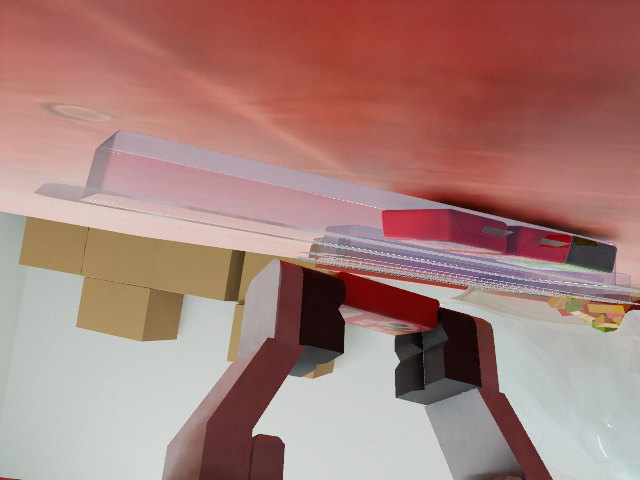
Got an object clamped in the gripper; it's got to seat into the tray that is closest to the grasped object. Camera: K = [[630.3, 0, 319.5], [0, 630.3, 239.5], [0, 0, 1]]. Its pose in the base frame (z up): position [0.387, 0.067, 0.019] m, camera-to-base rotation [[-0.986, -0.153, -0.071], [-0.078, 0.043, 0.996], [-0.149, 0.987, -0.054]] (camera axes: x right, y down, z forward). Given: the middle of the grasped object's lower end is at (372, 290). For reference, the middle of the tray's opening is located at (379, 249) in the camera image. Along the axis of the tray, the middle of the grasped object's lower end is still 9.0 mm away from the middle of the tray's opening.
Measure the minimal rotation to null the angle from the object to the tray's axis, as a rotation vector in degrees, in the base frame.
[-15, -2, 0]

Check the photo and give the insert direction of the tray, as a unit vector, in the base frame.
[0.00, 0.00, -1.00]

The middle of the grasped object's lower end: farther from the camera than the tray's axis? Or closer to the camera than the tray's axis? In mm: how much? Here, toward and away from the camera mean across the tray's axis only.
Unclear from this view: probably between 9.0 mm closer and 9.0 mm farther. I'd look again from closer, or from another side.

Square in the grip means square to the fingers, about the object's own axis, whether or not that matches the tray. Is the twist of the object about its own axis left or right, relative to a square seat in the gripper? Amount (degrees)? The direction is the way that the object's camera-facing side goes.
0°

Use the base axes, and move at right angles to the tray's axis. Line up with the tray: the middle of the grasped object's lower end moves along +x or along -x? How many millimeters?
+x, 0.1 mm

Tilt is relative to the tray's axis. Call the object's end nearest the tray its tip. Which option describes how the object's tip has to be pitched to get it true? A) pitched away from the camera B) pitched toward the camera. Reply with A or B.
B
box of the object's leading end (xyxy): [305, 269, 442, 308]
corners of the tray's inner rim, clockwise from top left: (79, 200), (101, 193), (621, 289), (531, 280)
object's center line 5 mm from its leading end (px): (369, 312)
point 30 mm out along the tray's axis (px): (359, 387)
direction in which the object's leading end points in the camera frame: [0.16, -0.94, 0.31]
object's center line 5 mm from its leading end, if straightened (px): (369, 312)
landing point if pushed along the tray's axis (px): (378, 249)
